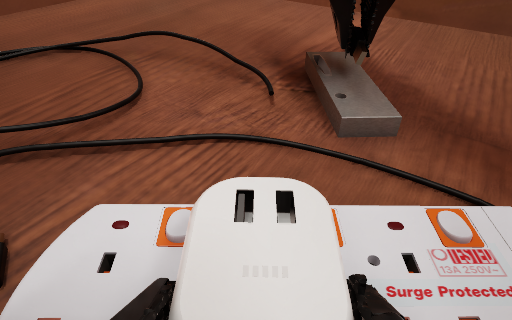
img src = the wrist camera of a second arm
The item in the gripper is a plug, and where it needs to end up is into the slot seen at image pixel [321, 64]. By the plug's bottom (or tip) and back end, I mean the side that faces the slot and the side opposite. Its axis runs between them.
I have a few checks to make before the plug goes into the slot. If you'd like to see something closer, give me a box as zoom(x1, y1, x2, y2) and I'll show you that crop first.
zoom(260, 0, 400, 140)
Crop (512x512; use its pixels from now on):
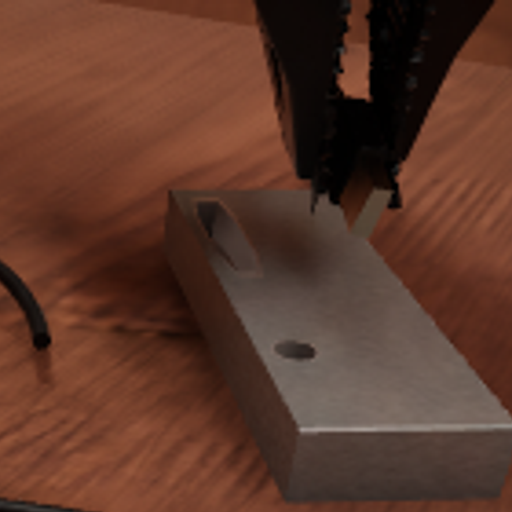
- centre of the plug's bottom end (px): x=334, y=179
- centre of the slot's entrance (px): x=226, y=234
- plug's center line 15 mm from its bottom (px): x=363, y=121
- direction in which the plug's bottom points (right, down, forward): [-0.20, 0.58, 0.79]
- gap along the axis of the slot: 18 mm
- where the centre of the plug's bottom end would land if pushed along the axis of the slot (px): x=320, y=255
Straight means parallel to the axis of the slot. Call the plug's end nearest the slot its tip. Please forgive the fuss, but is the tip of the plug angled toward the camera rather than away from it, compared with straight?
No
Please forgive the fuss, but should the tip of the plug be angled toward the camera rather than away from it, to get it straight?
Yes
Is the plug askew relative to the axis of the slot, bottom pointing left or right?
left
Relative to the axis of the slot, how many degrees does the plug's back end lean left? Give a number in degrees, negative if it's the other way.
-14
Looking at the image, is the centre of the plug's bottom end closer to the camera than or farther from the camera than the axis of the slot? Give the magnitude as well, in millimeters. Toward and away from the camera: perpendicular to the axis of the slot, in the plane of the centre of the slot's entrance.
Can't tell exactly from this view: somewhere between 12 mm closer and 2 mm closer. I'd look again from closer, or from another side.
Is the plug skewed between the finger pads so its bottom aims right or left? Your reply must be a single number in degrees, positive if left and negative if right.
+22
